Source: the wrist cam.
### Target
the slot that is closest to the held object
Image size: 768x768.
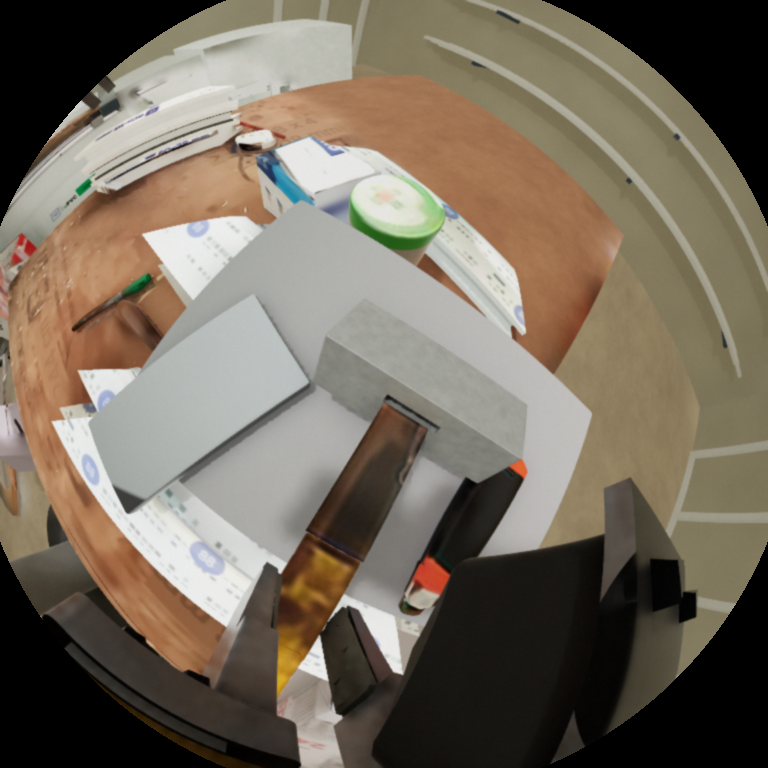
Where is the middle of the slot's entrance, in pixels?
(411, 414)
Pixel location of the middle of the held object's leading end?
(406, 416)
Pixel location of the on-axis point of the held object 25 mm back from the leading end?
(381, 463)
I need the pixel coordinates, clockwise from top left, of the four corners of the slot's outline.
(387, 394), (441, 427), (434, 434), (382, 401)
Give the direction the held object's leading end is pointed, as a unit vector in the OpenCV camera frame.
[0.43, -0.67, 0.60]
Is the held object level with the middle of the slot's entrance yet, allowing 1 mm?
Yes
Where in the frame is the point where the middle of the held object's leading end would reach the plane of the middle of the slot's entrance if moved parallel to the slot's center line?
(406, 415)
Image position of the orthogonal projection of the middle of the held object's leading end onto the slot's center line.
(410, 416)
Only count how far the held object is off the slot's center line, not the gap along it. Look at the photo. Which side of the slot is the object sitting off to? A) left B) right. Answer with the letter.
A
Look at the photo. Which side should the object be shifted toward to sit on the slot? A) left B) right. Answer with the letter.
B
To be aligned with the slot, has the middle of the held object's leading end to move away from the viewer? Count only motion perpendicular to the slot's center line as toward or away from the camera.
No
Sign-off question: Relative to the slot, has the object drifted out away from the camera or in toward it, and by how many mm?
Out away from the camera, 1.6 mm
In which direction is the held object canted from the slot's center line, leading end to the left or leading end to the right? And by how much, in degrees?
1° right
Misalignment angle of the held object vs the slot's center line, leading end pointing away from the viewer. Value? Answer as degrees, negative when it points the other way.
-5
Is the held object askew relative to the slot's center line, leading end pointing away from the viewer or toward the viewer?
Toward
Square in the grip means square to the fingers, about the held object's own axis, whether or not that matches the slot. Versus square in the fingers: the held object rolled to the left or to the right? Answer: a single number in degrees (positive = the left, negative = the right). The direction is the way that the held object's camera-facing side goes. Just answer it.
9
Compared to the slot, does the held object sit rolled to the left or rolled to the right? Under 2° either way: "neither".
neither
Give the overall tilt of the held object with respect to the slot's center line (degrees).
5
